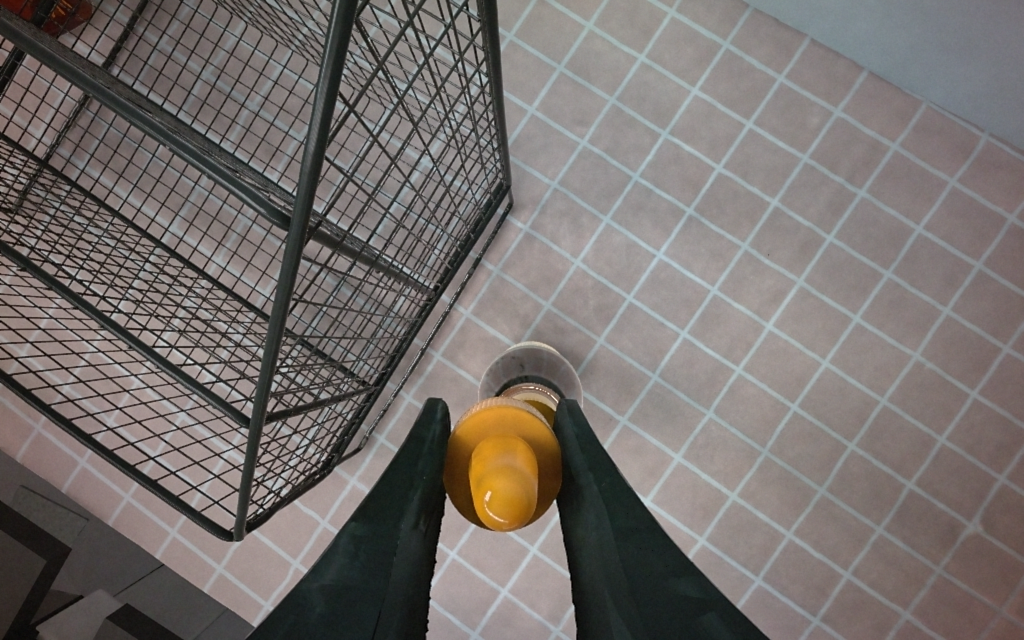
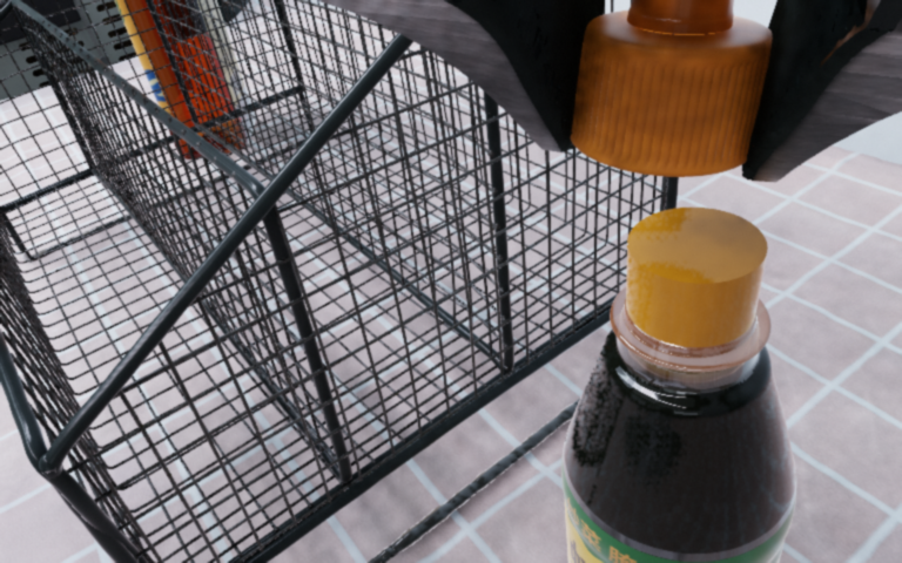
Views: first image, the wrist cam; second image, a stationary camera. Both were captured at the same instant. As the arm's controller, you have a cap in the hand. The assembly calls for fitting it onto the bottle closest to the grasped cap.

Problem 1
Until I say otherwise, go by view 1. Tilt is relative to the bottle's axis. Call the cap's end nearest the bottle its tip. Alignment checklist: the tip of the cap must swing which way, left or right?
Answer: right
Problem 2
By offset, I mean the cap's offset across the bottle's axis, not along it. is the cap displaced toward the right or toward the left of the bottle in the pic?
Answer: toward the left
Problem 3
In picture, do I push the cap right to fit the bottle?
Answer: Yes
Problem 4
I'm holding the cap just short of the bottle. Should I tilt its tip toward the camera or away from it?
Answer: Toward the camera.
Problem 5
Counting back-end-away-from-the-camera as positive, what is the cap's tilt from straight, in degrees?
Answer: -7.5 degrees
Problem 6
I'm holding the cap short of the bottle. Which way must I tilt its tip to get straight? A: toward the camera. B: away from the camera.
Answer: A
